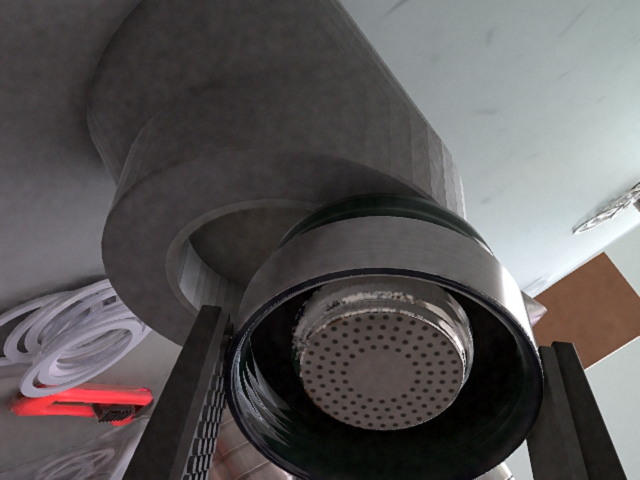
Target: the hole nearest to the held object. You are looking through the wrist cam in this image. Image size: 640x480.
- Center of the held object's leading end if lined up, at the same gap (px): (283,310)

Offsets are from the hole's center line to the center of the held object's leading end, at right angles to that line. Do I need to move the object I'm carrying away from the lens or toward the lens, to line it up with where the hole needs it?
I need to move it away from the lens.

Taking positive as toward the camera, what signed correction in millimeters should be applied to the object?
-11 mm
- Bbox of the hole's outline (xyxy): [175, 206, 396, 342]
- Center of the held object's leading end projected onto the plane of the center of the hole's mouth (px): (381,263)
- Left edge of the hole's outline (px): (176,276)

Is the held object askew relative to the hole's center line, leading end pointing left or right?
Right

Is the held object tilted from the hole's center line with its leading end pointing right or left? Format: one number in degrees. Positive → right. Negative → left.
2
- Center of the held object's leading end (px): (381,292)
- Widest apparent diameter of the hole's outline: 222 px
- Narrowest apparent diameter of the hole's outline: 134 px
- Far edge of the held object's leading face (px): (372,376)
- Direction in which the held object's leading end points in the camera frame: [0.08, -0.55, 0.83]
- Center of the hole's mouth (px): (286,282)

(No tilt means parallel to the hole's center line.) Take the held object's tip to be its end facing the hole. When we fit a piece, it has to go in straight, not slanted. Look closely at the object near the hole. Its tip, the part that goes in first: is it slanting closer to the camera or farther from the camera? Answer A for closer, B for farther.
B
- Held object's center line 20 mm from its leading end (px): (381,344)
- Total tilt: 16 degrees
